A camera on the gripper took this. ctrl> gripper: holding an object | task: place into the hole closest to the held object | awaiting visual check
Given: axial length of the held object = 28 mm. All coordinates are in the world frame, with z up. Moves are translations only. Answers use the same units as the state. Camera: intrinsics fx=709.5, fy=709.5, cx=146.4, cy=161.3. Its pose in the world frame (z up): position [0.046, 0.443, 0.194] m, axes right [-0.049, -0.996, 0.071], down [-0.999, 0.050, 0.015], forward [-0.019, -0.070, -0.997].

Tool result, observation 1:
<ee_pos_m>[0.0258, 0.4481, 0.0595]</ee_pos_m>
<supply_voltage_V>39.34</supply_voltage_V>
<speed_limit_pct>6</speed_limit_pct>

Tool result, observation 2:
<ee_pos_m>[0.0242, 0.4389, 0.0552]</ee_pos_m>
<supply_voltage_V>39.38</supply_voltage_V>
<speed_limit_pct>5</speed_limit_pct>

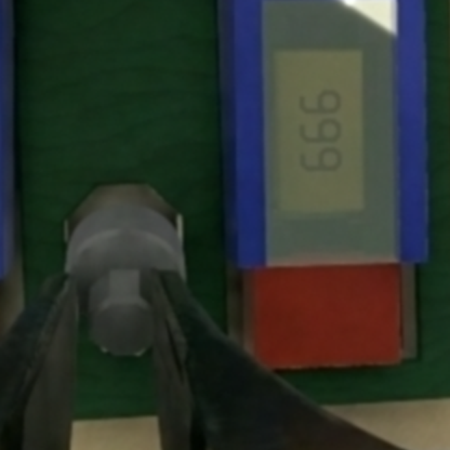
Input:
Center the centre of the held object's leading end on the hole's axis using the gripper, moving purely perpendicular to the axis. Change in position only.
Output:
[0.0002, -0.0003, 0.0000]

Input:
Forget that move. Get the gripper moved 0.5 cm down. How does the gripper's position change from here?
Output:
[0.0000, 0.0000, -0.0050]

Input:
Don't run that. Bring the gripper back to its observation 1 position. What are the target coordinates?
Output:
[0.0258, 0.4481, 0.0595]
